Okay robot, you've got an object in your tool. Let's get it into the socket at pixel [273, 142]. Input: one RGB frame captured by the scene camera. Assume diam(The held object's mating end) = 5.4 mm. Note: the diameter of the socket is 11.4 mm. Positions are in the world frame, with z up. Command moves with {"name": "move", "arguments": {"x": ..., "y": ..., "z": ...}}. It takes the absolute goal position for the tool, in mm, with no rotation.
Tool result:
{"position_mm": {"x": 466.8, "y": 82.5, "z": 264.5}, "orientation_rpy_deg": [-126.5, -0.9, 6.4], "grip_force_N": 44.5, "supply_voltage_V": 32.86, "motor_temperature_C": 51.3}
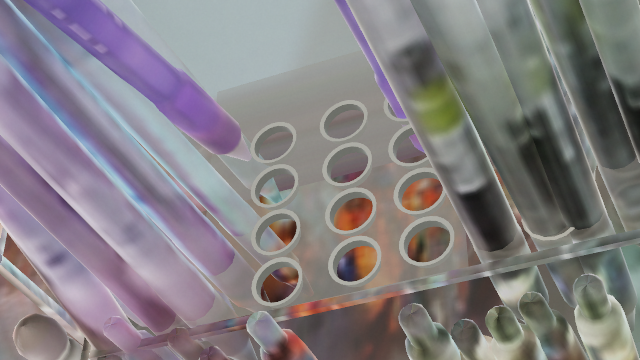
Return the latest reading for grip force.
44.5 N
